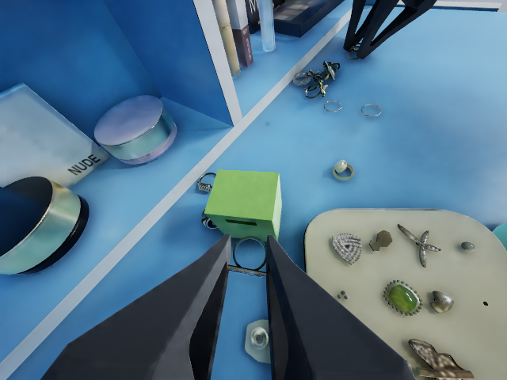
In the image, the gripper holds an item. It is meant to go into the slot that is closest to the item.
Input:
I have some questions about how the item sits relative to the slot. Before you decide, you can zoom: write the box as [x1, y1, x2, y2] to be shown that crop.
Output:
[210, 200, 320, 310]
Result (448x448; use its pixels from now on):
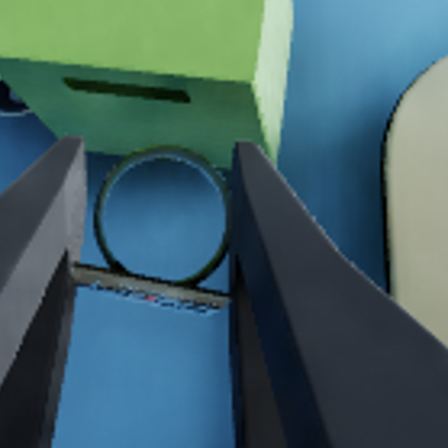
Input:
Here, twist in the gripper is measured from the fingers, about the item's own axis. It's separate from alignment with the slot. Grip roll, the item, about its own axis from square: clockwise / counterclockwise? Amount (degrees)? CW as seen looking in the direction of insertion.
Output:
clockwise, 3°
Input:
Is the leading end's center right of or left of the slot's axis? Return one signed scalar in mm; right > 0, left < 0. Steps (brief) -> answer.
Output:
Leading end at [177, 147], slot at [126, 90]
Gap along the axis ≈ 9.1 mm
Pushed straight in, it lands at [187, 88]
Its miss has a component of 60.0 px right
Scale that way ≈ 6.48 px/mm
Offset = 60.0 / 6.48 = 9.3 mm
So: +9.3
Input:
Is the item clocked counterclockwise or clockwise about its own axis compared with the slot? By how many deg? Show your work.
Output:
Across its leading end, its midline runs from [143, 140] to [211, 154]
Matched to the slot, that would run from [143, 143] to [211, 152]
So it's rolled about 14° clockwise
So: clockwise, 14°
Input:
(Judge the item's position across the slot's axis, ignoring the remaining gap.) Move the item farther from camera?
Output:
Yes
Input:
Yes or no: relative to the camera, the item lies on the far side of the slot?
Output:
No
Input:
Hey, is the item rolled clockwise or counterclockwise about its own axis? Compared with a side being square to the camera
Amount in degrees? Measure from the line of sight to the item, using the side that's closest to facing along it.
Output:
clockwise, 1°
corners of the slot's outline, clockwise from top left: [59, 76], [187, 90], [192, 103], [69, 90]
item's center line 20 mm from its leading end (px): [150, 294]
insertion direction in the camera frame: [0.17, -0.86, 0.48]
